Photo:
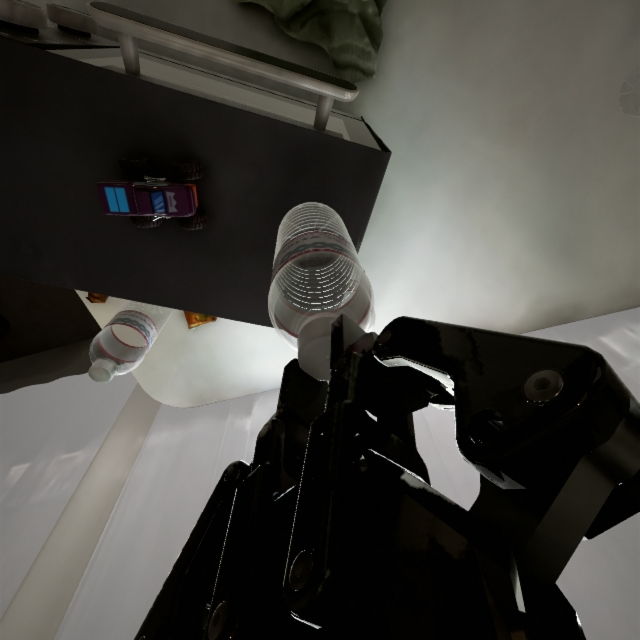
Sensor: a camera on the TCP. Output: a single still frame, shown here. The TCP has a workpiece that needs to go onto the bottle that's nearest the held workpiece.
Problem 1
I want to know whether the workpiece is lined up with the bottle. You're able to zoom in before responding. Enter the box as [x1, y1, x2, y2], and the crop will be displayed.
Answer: [250, 250, 390, 390]
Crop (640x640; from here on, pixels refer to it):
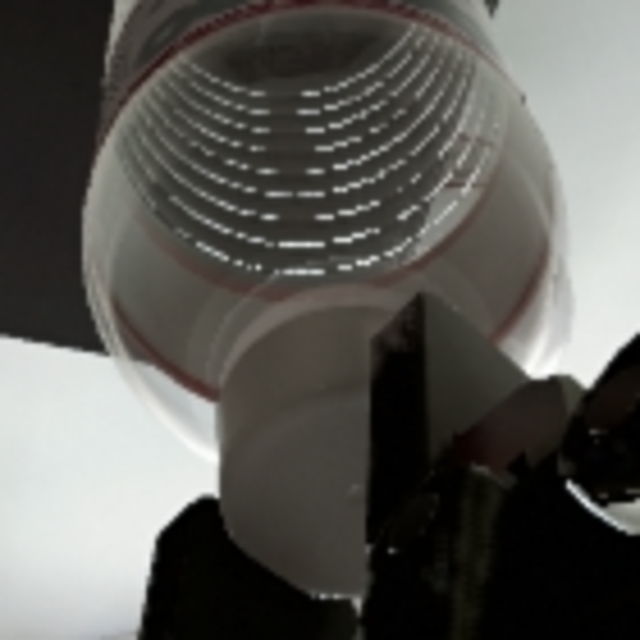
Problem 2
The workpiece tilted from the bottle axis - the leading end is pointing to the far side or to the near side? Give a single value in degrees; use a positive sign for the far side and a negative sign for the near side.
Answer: 1
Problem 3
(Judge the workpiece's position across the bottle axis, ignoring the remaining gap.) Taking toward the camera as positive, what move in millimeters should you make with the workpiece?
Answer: -7.1 mm
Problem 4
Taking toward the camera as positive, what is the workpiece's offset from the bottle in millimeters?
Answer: 7.1 mm
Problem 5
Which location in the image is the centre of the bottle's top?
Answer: (346, 399)
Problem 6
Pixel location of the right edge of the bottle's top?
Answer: (472, 384)
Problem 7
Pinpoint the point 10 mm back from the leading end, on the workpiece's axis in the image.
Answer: (355, 478)
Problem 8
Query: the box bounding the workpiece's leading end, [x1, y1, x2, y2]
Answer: [215, 306, 481, 528]
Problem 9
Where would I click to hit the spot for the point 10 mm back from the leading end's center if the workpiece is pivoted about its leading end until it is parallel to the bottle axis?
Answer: (356, 479)
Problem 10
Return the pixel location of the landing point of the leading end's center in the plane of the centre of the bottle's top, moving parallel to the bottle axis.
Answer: (339, 346)
